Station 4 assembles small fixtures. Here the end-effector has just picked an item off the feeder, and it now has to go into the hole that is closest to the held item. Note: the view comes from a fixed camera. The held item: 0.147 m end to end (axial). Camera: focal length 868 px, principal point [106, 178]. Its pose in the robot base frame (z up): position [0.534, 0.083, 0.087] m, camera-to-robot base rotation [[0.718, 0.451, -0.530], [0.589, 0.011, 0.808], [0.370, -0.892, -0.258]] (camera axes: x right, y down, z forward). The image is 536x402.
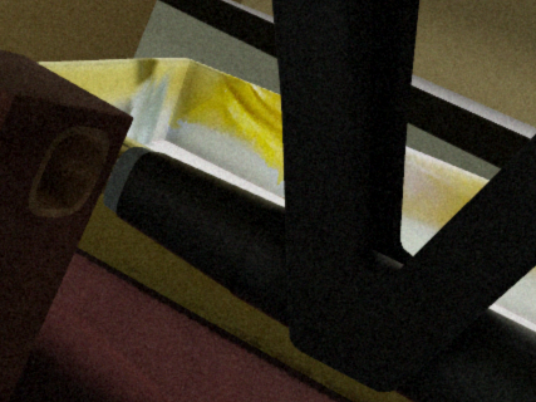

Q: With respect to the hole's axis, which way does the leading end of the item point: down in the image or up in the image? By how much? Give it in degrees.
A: Down, 3 deg
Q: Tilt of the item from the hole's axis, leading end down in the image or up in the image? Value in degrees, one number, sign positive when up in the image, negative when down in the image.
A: -3
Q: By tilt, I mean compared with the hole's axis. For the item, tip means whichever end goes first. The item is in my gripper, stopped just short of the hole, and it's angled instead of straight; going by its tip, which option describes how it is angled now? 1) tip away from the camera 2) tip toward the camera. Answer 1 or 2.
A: 2
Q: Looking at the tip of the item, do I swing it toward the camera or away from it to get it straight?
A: Away
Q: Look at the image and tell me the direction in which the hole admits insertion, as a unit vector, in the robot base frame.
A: [-1.00, 0.00, 0.00]
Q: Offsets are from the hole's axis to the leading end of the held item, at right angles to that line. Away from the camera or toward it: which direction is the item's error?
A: Toward the camera.
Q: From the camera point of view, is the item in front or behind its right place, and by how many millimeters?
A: In front, 2 mm
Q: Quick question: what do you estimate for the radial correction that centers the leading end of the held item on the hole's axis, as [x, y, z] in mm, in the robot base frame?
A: [0.0, 0.2, -4.6]
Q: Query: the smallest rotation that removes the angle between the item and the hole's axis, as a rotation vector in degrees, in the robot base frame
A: [0, 1, -6]
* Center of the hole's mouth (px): [70, 172]
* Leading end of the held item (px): [124, 176]
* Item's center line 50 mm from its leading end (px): [416, 335]
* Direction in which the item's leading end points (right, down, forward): [-0.78, -0.43, 0.45]
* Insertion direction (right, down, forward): [-0.72, -0.45, 0.53]
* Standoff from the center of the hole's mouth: 10 mm
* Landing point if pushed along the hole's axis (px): [79, 148]
